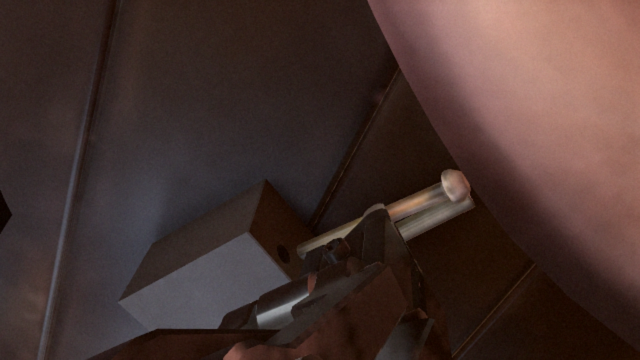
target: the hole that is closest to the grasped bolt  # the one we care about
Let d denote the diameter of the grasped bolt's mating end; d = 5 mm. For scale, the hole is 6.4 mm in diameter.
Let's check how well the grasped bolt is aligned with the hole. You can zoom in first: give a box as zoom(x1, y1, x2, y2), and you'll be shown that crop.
zoom(250, 210, 360, 320)
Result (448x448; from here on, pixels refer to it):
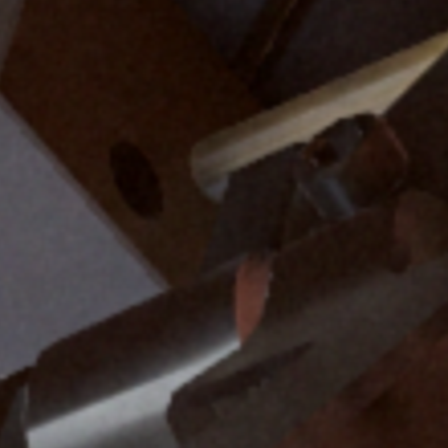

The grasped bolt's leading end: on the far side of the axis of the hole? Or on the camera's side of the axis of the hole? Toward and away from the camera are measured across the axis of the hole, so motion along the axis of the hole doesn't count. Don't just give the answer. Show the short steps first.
Leading end at (207, 173), hole at (136, 180)
Gap along the axis ≈ 1.4 mm
Pushed straight in, it lands at (192, 181)
Its miss has a component of 50.0 px away from the camera
Scale that way ≈ 6.09 px/mm
Offset = 50.0 / 6.09 = 8.2 mm
Final answer: Far side

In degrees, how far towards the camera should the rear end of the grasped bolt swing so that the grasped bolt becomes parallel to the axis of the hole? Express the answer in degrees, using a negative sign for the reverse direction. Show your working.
Leading end at (207, 173)
10 mm back along its center line: (316, 126)
If it were straight, that would be at (317, 118)
The difference has a component of 4.5 px towards the camera
At about 5.12 px/mm, that's 4.5 / 5.12 = 0.9 mm
Its rear end leans asin(0.9 / 10) = 5° that way, so its leading end points away from the camera
Final answer: -5

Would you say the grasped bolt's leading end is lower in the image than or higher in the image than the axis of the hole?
Lower

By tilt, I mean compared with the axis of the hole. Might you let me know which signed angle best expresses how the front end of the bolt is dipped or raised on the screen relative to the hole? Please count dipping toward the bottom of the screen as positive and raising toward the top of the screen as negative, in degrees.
-3°

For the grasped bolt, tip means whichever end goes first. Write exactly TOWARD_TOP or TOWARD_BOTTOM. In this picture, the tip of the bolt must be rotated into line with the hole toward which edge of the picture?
TOWARD_BOTTOM
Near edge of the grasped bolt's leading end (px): (192, 181)
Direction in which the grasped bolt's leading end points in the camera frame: [-0.81, 0.40, 0.42]
